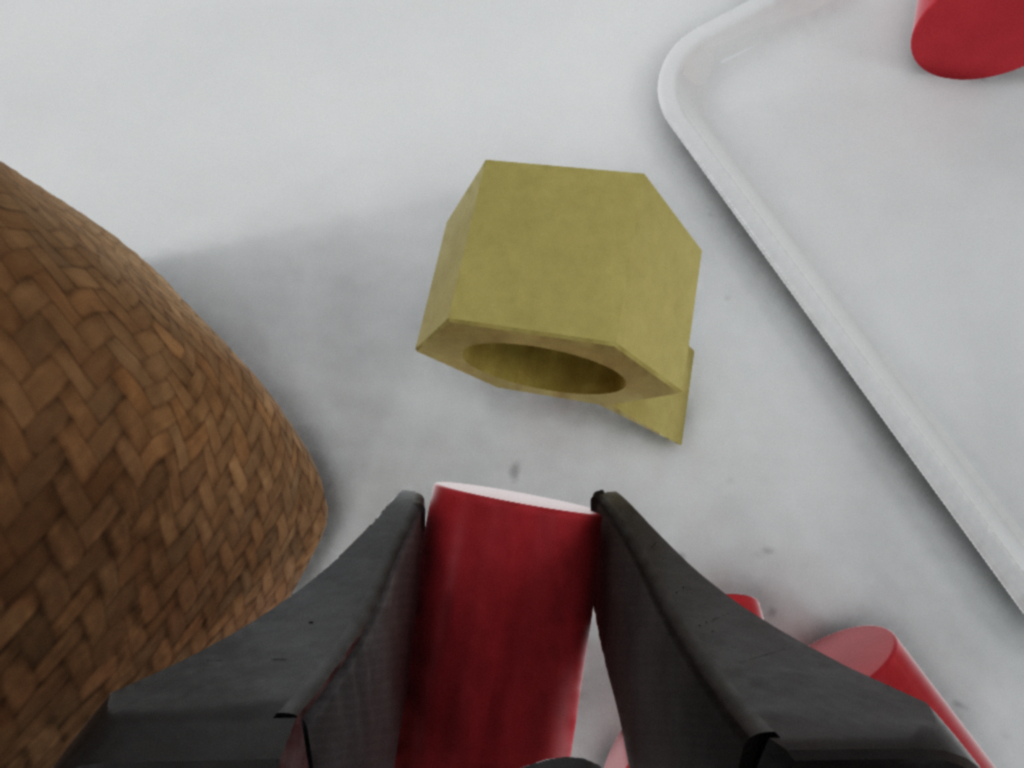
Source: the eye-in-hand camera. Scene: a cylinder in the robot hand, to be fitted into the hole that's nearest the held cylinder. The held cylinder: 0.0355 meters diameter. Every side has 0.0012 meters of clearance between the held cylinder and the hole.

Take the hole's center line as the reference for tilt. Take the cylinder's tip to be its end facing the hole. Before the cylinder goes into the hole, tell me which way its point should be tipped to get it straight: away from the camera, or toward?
Away
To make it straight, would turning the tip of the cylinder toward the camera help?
No
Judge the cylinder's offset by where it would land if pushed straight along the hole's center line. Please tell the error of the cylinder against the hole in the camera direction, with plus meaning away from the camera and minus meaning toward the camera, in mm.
-7 mm
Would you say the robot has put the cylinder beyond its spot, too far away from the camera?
No
